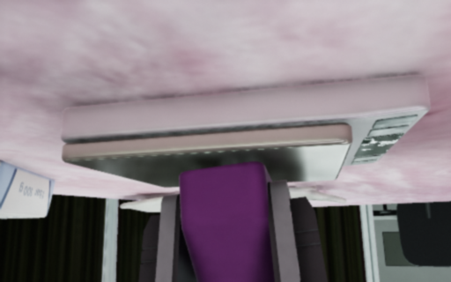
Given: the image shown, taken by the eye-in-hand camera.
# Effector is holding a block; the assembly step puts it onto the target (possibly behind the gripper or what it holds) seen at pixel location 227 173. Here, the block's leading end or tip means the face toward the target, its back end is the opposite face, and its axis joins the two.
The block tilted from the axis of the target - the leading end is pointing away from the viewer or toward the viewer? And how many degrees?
Away, 7°
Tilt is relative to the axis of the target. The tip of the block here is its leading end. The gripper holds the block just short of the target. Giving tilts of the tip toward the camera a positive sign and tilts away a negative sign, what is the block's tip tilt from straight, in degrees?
-7°
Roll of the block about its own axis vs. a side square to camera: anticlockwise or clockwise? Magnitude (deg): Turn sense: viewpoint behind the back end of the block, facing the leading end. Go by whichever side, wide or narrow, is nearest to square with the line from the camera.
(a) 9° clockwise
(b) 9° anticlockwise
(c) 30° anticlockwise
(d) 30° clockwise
b
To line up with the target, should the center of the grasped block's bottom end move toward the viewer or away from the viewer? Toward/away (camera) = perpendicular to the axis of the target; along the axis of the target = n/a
Away
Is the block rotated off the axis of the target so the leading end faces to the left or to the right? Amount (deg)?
Left, 4°
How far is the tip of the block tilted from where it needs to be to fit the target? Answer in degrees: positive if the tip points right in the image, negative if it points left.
-4°
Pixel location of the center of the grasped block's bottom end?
(237, 187)
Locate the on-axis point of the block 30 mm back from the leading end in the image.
(245, 270)
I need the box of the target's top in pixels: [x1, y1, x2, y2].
[53, 142, 357, 188]
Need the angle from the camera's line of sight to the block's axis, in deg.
77°
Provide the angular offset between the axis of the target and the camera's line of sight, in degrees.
82°
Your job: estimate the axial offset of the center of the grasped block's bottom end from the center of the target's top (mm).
7.6 mm
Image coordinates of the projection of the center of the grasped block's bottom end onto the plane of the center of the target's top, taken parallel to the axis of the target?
(236, 167)
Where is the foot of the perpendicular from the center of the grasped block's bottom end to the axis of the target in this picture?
(227, 191)
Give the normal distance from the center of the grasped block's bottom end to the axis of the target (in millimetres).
17.1 mm
